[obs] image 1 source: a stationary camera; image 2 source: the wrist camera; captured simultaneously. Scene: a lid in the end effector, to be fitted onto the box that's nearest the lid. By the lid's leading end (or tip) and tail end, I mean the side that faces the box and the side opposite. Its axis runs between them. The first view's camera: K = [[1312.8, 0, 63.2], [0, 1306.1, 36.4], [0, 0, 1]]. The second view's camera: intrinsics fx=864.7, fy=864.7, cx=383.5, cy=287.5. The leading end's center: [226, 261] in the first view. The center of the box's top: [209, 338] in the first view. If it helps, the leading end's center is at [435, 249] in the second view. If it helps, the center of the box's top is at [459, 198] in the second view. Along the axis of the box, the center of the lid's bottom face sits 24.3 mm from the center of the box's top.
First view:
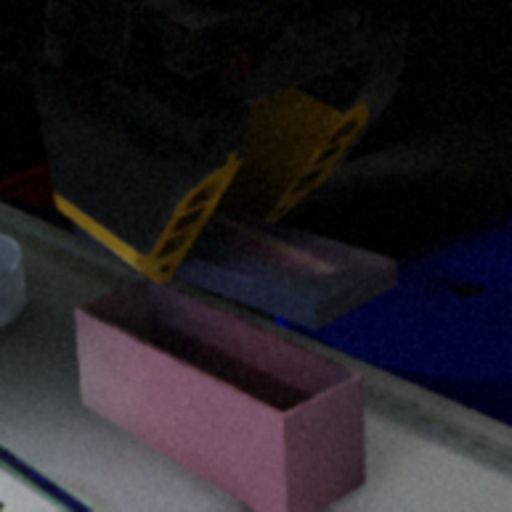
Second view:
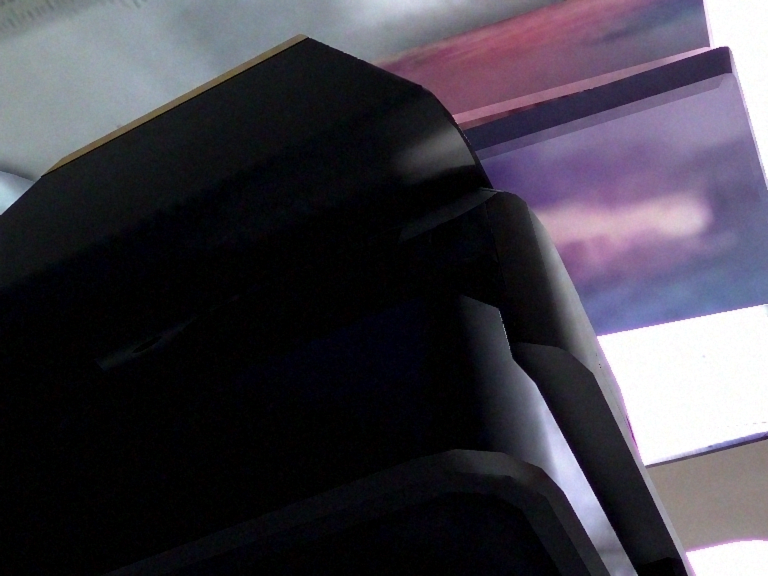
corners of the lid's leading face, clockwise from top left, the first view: [74, 240], [155, 206], [397, 284], [315, 330]
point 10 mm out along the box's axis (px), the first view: [207, 309]
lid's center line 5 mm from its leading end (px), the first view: [225, 245]
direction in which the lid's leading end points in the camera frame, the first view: [0.08, 0.97, 0.24]
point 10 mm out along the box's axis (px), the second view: [451, 230]
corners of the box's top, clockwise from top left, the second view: [203, 180], [713, 42], [748, 217], [281, 306]
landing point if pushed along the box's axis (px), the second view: [457, 166]
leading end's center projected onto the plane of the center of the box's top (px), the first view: [229, 333]
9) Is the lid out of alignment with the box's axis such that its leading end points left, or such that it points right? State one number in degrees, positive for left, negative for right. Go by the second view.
-1
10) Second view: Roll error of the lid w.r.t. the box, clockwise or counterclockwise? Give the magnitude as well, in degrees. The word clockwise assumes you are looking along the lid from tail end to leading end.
counterclockwise, 4°
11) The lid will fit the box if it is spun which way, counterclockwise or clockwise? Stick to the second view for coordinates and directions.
clockwise
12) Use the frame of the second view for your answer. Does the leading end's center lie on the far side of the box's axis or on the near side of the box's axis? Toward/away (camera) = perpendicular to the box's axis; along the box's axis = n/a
near side
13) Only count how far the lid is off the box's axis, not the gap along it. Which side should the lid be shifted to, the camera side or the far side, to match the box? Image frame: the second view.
The far side, 7 mm.
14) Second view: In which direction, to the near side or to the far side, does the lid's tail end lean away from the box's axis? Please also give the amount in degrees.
0°
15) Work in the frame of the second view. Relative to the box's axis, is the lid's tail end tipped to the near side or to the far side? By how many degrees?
0°
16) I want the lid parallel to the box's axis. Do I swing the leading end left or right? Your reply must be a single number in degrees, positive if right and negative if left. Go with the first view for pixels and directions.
-1
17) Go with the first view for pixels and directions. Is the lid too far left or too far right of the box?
right
